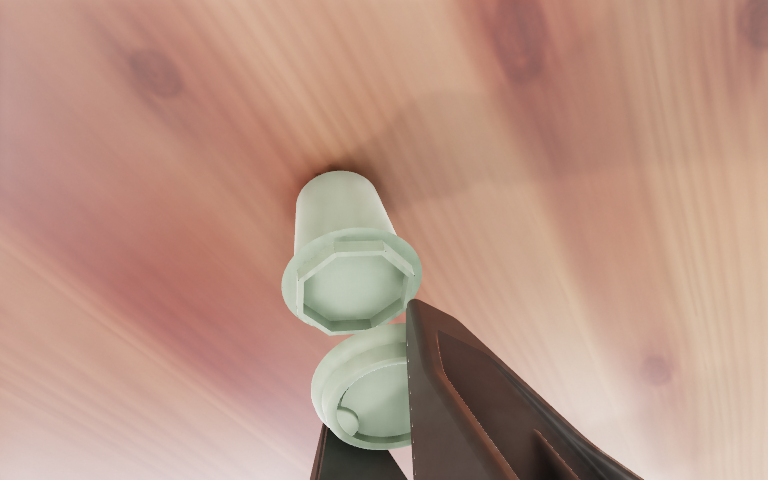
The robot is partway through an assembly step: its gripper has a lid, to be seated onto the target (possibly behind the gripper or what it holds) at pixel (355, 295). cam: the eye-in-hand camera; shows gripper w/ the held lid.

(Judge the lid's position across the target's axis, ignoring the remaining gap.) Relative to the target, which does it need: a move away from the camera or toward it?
toward
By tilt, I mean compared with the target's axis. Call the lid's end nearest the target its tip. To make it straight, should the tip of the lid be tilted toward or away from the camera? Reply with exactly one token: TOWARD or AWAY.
TOWARD
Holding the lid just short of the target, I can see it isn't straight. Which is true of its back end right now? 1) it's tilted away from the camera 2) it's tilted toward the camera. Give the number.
2
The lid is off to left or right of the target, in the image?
Right
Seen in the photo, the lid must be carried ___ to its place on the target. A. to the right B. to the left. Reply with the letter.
B
